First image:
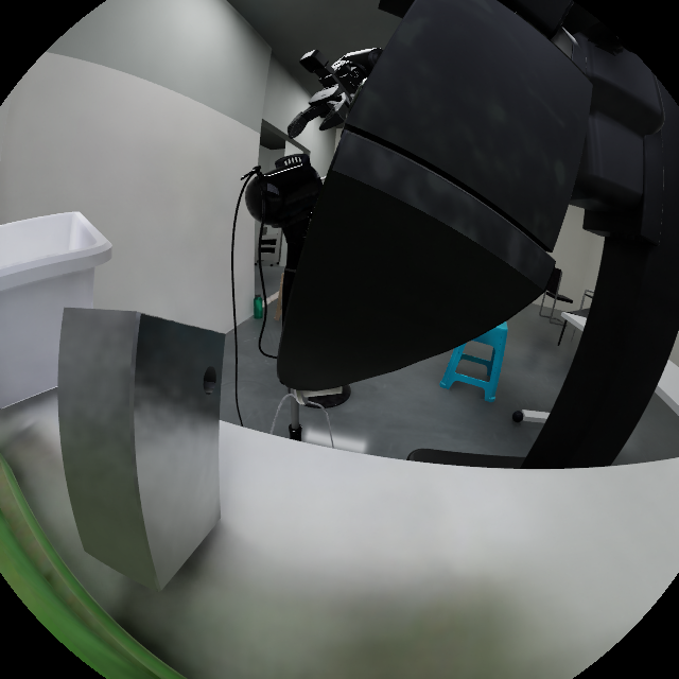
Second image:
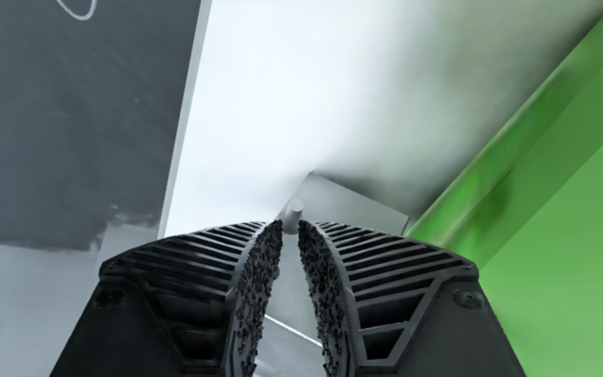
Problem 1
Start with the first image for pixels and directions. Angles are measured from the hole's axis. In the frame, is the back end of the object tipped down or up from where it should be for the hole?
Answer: up
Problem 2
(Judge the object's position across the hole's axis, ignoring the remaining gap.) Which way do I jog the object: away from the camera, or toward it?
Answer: away
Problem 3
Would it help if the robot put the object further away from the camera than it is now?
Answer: Yes
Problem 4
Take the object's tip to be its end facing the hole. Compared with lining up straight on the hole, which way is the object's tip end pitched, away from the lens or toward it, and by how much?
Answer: Away from the lens, 8.3°
